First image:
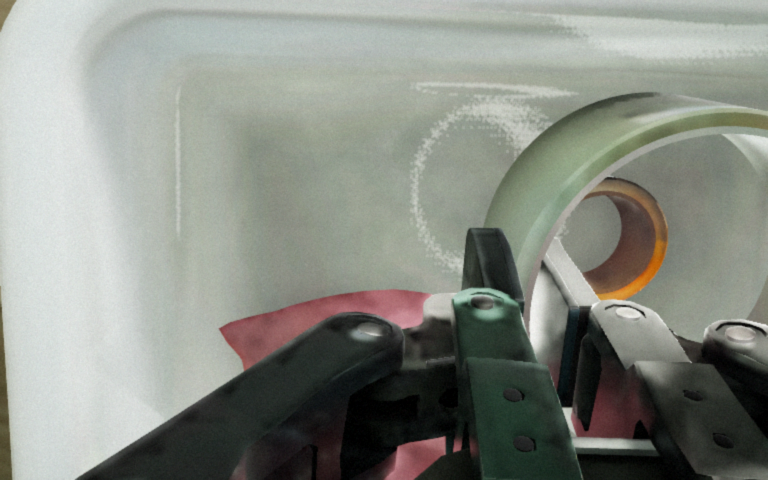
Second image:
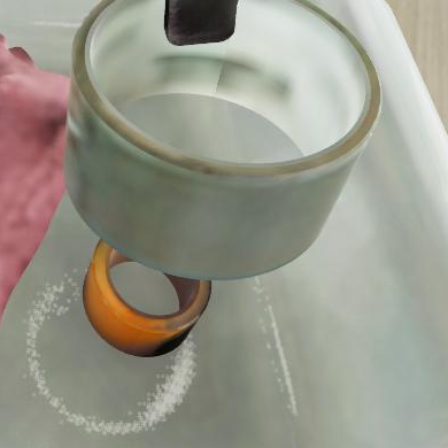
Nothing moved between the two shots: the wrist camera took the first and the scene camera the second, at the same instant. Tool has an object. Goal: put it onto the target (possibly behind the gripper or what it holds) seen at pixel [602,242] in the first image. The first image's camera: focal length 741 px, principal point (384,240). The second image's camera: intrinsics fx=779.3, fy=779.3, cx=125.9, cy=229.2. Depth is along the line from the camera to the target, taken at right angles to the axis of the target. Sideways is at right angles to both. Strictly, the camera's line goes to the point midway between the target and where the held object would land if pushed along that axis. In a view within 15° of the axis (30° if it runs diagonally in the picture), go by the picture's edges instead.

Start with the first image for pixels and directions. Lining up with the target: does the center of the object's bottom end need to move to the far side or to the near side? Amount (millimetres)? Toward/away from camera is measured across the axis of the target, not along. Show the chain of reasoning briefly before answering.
The first image: leading end at (634,255), target at (602,242)
The second image: leading end at (198,172), target at (154,272)
Let g be the gap along the axis, d the offset away from the first image's camera, and s the offset downward in the first image
s ≈ -0.5 mm
In the first image it looks 9.1 mm out along the axis: 0.43 g + 0.9 d = 9.1
In the second image it looks 34.9 mm out along the axis: 0.53 g - 0.83 d - 0.14 s = 34.9
Solving: g = 46.6 mm, d = -12.2 mm
Final answer: 12.2 mm to the far side
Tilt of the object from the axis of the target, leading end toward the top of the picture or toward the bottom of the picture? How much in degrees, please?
7° up
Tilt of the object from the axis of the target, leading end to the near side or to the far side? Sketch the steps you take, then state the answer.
If it were straight, the object would be seen about 28° from end-on
It's seen about 25° from end-on
Its back end leans 28 - 25 = 3° to the near side, so its leading end points to the far side
Final answer: far side
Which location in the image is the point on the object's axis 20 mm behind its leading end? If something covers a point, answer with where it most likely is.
(661,278)
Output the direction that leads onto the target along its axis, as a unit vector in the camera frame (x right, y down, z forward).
[-0.12, -0.19, 0.97]
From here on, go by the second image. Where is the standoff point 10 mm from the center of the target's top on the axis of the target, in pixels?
(160,258)
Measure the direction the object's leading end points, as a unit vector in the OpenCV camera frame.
[-0.11, 0.61, 0.79]
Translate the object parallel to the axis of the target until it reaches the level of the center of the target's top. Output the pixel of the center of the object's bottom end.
(162,245)
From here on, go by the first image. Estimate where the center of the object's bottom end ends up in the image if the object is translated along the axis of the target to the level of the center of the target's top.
(571,226)
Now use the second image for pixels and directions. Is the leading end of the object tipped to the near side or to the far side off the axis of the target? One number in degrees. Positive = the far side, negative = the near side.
-3
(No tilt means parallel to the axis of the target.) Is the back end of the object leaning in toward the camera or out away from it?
away
